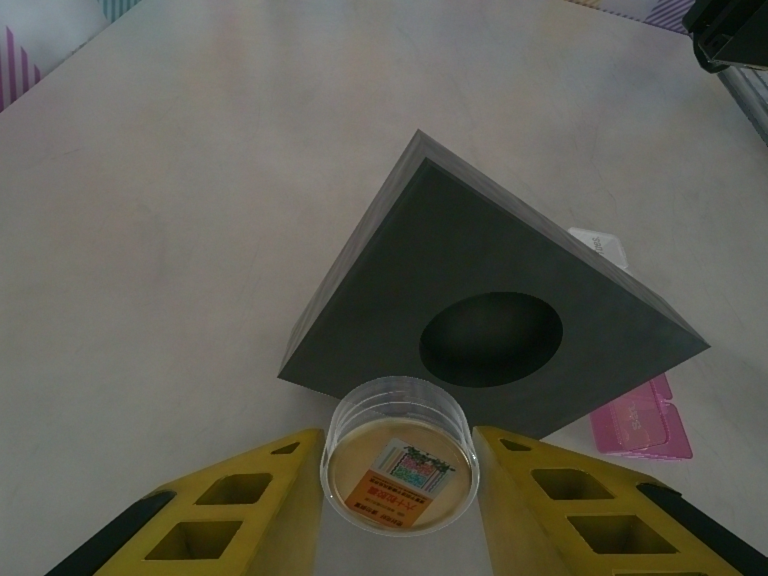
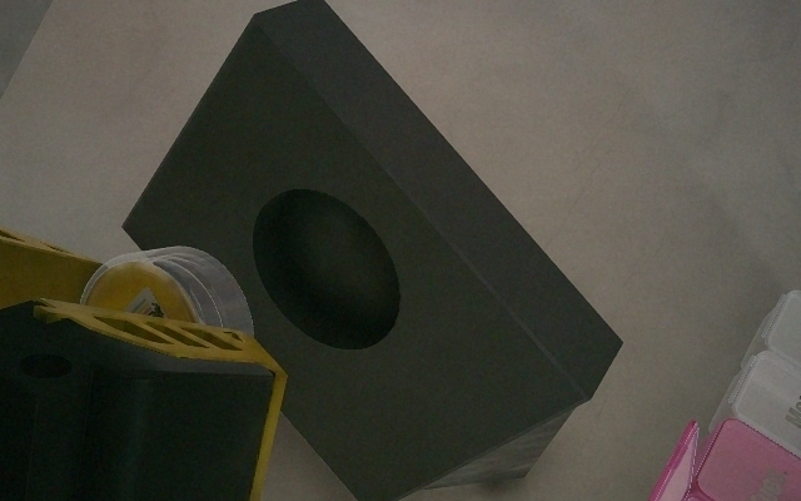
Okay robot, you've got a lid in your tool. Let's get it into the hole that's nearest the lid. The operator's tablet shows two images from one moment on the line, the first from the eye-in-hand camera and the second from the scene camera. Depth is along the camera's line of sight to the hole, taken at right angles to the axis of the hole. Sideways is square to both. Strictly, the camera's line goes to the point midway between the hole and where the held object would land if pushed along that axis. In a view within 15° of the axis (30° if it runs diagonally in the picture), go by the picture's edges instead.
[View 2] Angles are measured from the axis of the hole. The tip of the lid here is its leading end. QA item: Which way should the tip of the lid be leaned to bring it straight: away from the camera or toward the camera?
The tip should be leaned 16° toward the camera.

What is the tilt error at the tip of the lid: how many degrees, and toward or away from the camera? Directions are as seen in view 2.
16° away from the camera

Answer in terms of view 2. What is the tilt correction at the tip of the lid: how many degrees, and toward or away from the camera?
16° toward the camera

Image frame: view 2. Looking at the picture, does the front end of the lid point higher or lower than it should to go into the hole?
lower

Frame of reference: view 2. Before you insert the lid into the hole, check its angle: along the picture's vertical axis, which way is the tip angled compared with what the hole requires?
Down

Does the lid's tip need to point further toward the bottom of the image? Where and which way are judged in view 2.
No

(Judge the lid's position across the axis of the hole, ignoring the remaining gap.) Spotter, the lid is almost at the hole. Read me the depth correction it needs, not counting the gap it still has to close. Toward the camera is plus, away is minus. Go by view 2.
+31.2 mm

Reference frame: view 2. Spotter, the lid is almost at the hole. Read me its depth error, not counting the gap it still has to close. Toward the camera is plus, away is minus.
-31.2 mm
